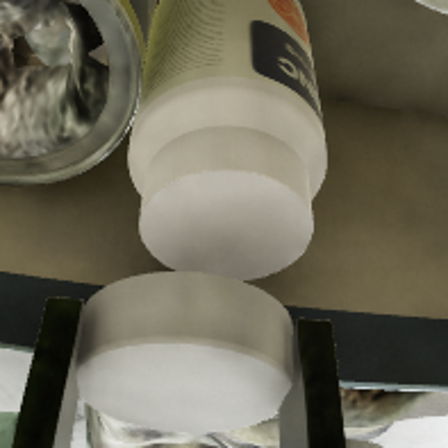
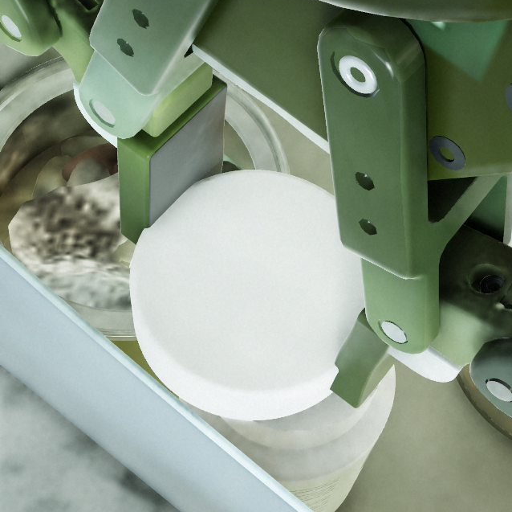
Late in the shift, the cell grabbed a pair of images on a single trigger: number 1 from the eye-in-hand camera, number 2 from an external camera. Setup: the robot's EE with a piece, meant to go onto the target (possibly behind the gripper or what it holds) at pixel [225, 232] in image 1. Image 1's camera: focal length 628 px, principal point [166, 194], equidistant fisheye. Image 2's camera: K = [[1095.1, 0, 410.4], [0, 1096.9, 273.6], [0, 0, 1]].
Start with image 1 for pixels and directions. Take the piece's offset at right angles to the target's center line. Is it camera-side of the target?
No.

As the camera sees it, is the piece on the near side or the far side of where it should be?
the far side

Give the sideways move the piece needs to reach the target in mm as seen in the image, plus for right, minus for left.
+8 mm

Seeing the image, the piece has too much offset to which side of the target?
The left

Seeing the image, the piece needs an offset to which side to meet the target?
The right
